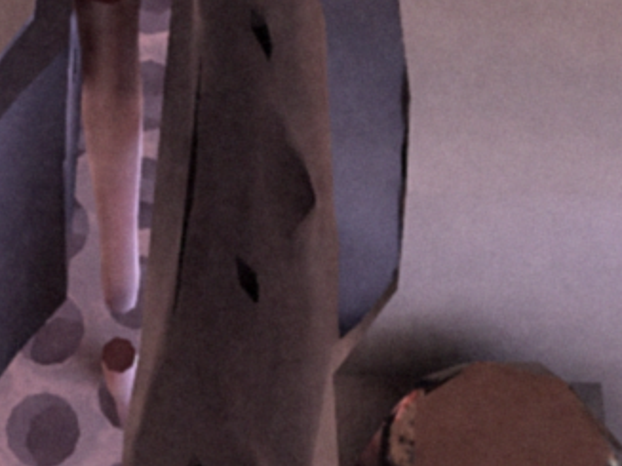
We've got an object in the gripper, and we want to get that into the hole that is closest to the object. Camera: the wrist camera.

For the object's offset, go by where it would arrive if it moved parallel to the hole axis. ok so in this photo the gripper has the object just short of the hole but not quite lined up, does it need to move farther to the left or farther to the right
farther to the right

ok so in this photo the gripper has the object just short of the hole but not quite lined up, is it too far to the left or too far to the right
too far to the left

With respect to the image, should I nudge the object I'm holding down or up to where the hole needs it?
up

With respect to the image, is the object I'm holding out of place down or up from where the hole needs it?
down

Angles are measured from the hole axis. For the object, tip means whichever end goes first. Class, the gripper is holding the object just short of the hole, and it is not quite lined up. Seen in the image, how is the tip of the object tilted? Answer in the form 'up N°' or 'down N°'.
down 3°

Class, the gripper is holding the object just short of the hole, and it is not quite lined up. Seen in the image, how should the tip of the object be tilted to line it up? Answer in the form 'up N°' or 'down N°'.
up 3°

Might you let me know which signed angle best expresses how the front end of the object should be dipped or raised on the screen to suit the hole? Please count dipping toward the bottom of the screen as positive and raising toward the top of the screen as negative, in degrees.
-3°
